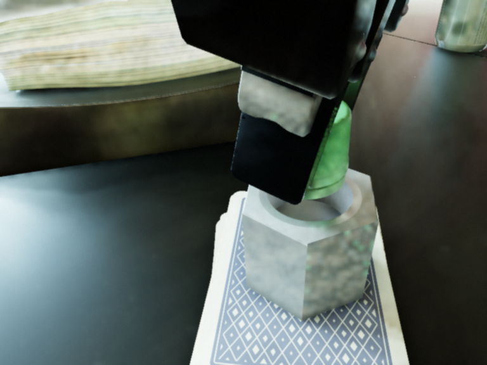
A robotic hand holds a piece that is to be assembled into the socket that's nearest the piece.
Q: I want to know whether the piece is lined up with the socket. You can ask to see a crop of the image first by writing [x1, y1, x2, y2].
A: [220, 100, 400, 280]
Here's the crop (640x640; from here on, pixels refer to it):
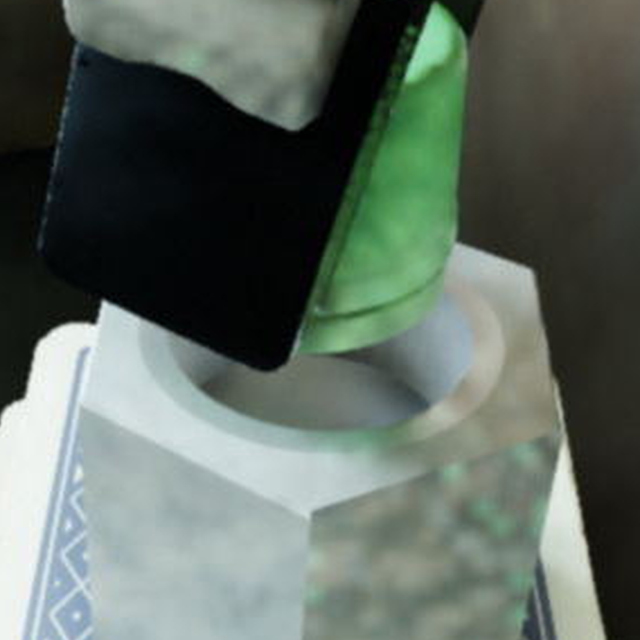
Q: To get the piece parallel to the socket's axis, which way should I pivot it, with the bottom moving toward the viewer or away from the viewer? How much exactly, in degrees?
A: Away, 0.8°
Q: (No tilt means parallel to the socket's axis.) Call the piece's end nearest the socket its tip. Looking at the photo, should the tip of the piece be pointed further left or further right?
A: It should be pointed further left.
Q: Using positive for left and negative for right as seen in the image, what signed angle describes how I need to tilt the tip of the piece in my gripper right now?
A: 1.8°
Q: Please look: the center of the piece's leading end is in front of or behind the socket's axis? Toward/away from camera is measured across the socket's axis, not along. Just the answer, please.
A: Behind
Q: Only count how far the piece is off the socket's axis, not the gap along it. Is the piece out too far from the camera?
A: Yes
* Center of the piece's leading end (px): x=298, y=267
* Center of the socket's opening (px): x=317, y=330
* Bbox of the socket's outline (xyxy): [167, 245, 473, 431]
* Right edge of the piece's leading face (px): x=446, y=272
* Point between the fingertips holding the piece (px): x=248, y=208
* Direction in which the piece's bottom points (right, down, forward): [0.07, 0.81, 0.58]
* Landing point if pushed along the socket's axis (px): x=295, y=318
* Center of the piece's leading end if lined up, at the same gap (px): x=321, y=279
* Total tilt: 2.0°
